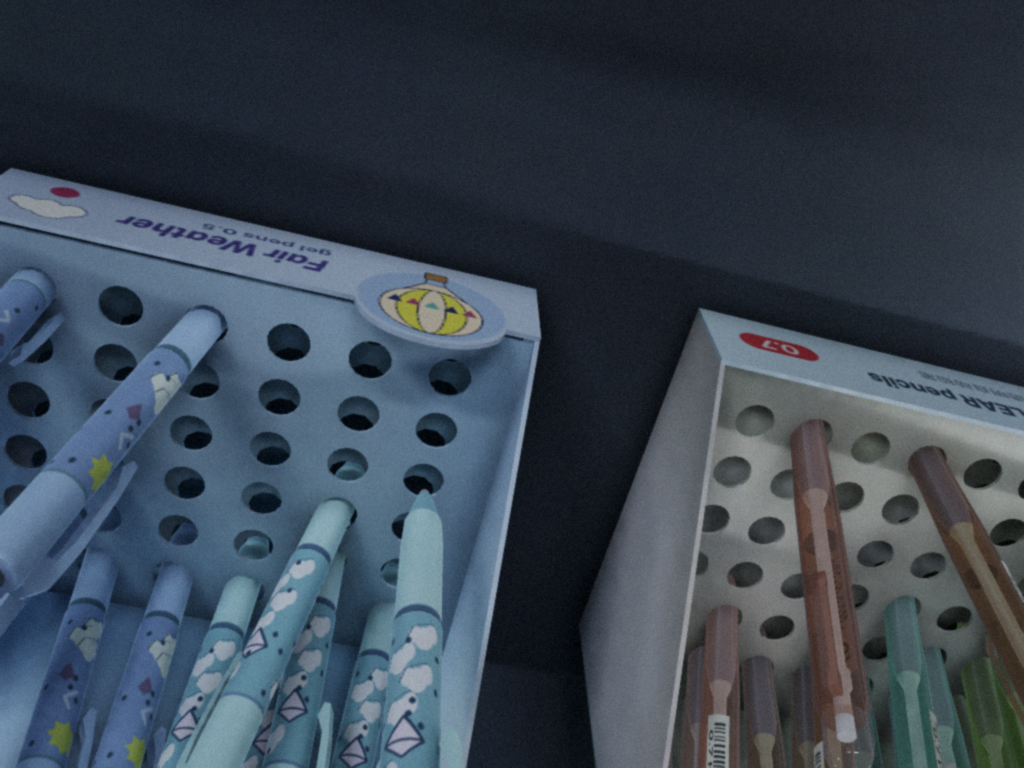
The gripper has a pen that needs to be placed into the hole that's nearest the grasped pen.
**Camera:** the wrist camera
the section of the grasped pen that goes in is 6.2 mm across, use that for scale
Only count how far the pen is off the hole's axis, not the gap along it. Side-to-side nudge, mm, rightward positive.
2.2 mm

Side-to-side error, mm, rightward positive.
-2.2 mm

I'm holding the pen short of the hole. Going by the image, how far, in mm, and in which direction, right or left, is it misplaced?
2.2 mm, left

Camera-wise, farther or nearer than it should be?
Farther

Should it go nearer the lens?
Yes

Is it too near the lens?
No
